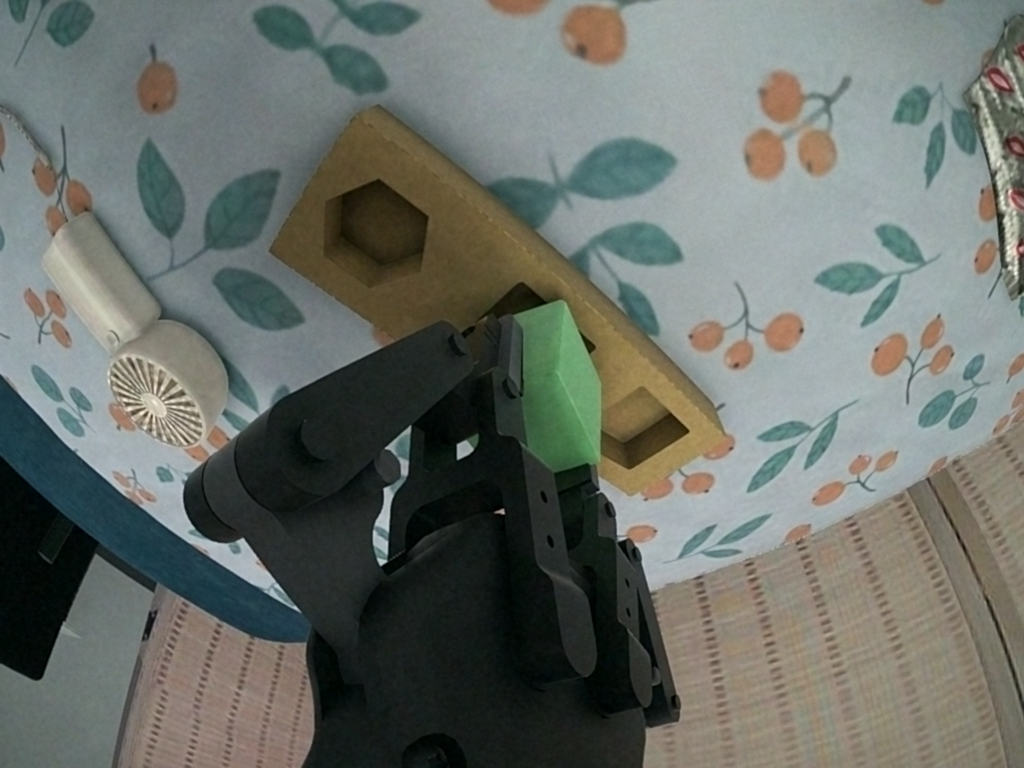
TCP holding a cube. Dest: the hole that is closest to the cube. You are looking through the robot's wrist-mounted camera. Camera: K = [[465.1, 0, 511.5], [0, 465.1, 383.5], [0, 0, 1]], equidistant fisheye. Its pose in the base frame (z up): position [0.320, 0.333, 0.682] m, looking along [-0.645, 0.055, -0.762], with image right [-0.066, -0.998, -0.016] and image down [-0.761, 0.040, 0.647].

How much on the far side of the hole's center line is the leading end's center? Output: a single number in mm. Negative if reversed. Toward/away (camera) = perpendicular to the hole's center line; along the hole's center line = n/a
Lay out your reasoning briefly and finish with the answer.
Leading end at (534, 357), hole at (522, 348)
Gap along the axis ≈ 4.7 mm
Pushed straight in, it lands at (534, 349)
Its miss has a component of 1.8 px away from the camera
Scale that way ≈ 2.26 px/mm
Offset = 1.8 / 2.26 = 0.8 mm
Answer: 0.8
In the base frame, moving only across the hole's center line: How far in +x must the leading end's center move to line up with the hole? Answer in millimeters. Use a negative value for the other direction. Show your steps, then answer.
Move right ≈ -4.3 mm, along [-0.03, -1.00, 0.00]
Move away from the camera ≈ -0.8 mm, along [-1.00, 0.03, 0.00]
x: -4.3 × -0.03 + -0.8 × -1.0 = 0.9 mm
Answer: 0.9
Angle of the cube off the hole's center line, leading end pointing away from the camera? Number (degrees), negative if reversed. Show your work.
If it were straight, the cube would be seen about 37° from end-on
It's seen about 37° from end-on
Its back end leans 37 - 37 = 0°
Answer: 0
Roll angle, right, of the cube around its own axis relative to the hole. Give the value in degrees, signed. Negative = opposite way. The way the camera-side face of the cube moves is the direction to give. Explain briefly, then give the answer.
Across its leading end, its midline runs from (487, 371) to (585, 342)
Matched to the hole, that would run from (499, 384) to (574, 327)
So it's rolled about 21° right
Answer: 21
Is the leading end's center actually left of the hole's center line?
No
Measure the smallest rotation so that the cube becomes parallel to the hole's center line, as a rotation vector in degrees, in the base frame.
[8, -1, 0]
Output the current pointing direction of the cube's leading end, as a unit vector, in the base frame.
[-0.02, -0.14, -0.99]
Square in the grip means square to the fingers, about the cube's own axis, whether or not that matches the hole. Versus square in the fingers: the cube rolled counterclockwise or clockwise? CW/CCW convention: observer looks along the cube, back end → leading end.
Clockwise
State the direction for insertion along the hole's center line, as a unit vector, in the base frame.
[0.00, 0.00, -1.00]
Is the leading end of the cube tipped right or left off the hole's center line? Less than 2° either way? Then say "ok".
Right
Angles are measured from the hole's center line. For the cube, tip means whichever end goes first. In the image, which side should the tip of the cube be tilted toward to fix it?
Left
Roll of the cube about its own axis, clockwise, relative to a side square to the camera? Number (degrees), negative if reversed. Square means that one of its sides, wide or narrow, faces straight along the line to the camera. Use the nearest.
-33
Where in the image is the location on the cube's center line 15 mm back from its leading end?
(529, 384)
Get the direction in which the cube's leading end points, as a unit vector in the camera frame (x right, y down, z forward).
[0.15, -0.63, 0.76]
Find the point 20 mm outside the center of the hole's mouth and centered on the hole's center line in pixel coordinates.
(522, 384)
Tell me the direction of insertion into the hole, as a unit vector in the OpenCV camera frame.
[0.02, -0.65, 0.76]
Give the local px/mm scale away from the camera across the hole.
2.3
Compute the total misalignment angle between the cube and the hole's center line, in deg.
8°
